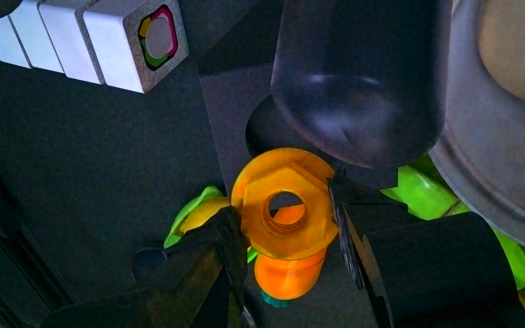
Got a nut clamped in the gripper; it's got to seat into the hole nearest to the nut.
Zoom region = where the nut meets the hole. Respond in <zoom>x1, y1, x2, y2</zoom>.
<zoom>120, 0, 440, 320</zoom>
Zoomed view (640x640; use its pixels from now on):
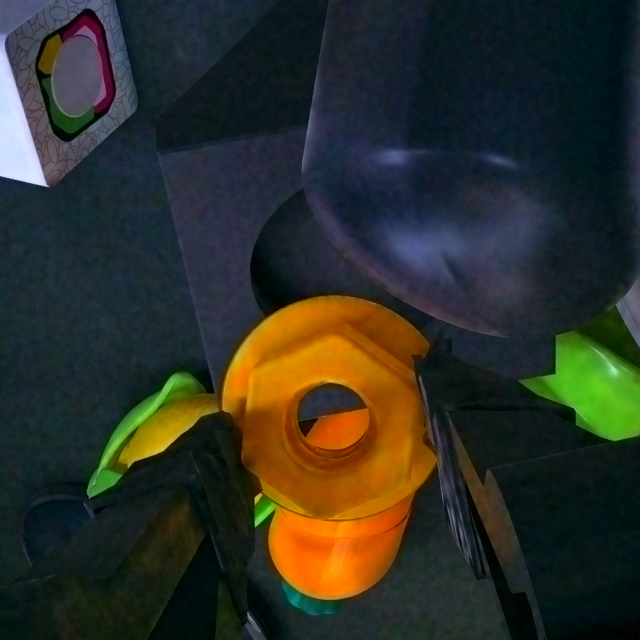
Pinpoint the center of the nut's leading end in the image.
(334, 409)
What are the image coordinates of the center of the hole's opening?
(358, 266)
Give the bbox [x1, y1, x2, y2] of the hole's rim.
[251, 170, 466, 352]
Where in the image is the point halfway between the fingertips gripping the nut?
(334, 416)
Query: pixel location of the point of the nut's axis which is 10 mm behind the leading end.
(330, 423)
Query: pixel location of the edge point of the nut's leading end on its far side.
(357, 517)
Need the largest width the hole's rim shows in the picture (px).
219 px
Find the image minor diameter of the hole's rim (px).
178 px
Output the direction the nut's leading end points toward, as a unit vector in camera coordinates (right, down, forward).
[0.11, -0.14, 0.98]
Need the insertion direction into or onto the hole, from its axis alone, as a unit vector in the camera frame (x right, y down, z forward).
[-0.11, -0.60, 0.80]
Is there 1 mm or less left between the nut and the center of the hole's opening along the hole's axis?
no
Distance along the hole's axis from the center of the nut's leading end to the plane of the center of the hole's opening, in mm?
27.3 mm
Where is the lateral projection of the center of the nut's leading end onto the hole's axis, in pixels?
(389, 368)
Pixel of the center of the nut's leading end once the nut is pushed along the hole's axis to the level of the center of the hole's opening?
(311, 304)
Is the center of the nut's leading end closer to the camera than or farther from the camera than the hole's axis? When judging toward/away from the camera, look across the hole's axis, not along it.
farther
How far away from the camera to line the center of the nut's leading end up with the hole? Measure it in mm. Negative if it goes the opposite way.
-5.1
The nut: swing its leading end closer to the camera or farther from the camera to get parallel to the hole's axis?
closer
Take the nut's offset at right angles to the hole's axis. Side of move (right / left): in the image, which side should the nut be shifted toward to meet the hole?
Right
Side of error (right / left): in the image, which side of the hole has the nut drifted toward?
Left
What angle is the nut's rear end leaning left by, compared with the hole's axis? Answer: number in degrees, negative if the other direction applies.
5
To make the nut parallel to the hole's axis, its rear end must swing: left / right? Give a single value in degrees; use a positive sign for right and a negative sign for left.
5
